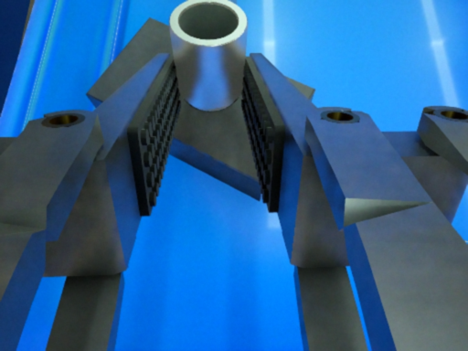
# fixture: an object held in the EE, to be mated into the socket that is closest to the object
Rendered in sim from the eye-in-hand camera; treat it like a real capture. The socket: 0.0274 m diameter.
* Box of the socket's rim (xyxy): [179, 59, 242, 112]
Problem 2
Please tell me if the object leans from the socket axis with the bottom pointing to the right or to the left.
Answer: Left
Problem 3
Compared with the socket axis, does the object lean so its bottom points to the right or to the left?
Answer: Left
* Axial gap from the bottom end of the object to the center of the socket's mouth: 11.8 mm
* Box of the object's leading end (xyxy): [183, 72, 238, 111]
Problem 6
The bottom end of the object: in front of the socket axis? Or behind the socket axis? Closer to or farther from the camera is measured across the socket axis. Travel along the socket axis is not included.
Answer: In front
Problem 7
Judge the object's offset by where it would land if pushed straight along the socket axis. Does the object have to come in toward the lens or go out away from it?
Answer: out
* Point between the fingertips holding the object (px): [210, 84]
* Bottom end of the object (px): [211, 91]
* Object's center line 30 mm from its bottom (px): [208, 22]
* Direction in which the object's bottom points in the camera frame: [-0.03, 0.51, 0.86]
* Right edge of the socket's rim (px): [242, 80]
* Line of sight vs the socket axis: 36 degrees
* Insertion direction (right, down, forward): [0.02, 0.36, 0.93]
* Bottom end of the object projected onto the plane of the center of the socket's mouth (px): [213, 107]
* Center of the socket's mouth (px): [211, 84]
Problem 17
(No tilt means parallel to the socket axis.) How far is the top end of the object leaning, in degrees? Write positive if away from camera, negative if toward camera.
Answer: +9°
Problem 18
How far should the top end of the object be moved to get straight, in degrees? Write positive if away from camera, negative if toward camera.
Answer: -9°
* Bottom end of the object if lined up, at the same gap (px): [208, 67]
